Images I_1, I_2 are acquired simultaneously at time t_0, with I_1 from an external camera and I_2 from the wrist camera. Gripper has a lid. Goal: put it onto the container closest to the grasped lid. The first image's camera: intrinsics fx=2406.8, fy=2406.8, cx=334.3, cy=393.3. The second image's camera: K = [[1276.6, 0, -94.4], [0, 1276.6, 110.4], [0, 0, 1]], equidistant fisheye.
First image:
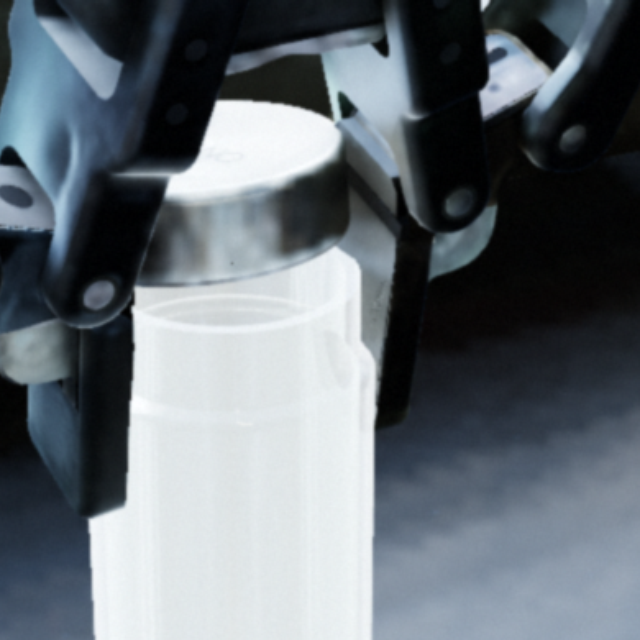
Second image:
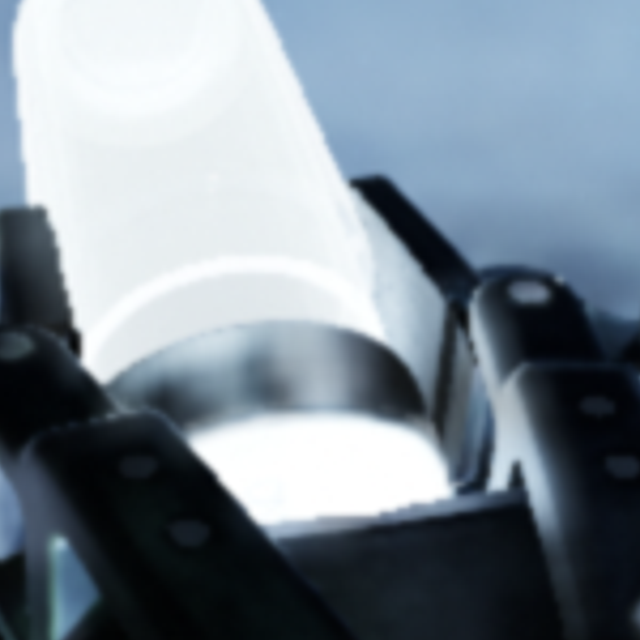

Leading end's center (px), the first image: [198, 233]
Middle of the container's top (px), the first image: [227, 274]
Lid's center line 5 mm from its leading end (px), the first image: [195, 200]
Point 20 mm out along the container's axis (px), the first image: [226, 143]
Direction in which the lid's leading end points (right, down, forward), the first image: [0.06, 0.92, 0.40]
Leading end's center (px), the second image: [241, 445]
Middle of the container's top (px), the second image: [228, 383]
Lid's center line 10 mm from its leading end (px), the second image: [257, 514]
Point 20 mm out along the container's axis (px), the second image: [257, 513]
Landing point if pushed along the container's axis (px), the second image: [235, 420]
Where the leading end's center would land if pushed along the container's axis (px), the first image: [199, 260]
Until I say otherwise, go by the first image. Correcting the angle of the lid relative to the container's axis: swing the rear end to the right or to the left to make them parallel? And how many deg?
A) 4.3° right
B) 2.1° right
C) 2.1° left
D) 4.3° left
A
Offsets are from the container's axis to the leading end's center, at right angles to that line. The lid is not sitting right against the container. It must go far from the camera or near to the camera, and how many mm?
Near to the camera, by 5.0 mm.
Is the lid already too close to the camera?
No
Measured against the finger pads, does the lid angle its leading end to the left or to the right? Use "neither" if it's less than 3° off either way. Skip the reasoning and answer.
neither
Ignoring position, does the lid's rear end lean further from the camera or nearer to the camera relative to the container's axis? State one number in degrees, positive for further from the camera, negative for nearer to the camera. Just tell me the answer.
4.2
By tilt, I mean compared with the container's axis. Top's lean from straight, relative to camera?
4.2° away from the camera.
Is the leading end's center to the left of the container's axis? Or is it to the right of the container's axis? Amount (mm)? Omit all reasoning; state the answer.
Left, 4.1 mm
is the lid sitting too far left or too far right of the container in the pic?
too far left
